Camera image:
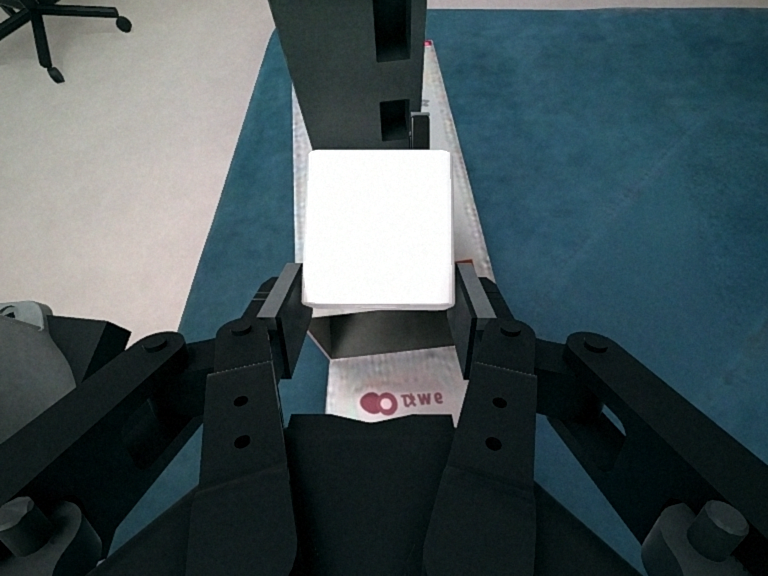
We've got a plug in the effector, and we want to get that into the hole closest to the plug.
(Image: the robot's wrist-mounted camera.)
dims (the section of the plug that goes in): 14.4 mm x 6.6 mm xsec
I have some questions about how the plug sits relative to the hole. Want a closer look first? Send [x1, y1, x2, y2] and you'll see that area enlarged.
[320, 50, 530, 260]
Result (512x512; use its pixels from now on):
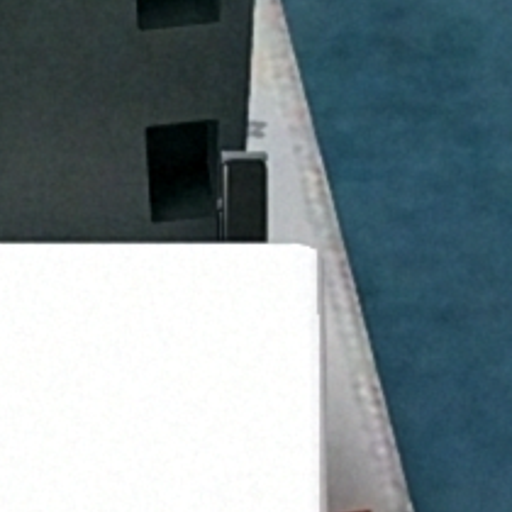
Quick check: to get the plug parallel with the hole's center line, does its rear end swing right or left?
right
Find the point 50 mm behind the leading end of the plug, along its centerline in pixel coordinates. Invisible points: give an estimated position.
[241, 499]
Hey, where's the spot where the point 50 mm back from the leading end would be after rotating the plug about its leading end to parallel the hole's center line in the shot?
[294, 457]
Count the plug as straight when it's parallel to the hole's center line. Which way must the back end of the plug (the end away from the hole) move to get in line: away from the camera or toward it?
Toward it
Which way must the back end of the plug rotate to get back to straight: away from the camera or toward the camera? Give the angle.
Toward the camera, 15.6°
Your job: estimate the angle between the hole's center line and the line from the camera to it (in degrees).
42.6°
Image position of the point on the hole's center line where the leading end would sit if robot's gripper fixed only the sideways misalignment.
[185, 189]
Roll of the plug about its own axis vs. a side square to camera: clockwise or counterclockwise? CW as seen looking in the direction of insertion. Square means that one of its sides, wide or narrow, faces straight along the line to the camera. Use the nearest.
clockwise
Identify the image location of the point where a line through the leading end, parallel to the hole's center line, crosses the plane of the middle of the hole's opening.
[238, 161]
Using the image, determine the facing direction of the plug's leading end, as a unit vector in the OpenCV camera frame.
[0.01, -0.99, 0.12]
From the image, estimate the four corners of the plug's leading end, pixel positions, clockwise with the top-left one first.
[222, 149], [267, 149], [258, 202], [217, 202]
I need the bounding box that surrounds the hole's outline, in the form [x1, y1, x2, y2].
[144, 118, 218, 223]
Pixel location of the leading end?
[241, 177]
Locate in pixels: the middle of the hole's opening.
[182, 174]
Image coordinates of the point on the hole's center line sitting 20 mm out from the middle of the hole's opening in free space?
[198, 273]
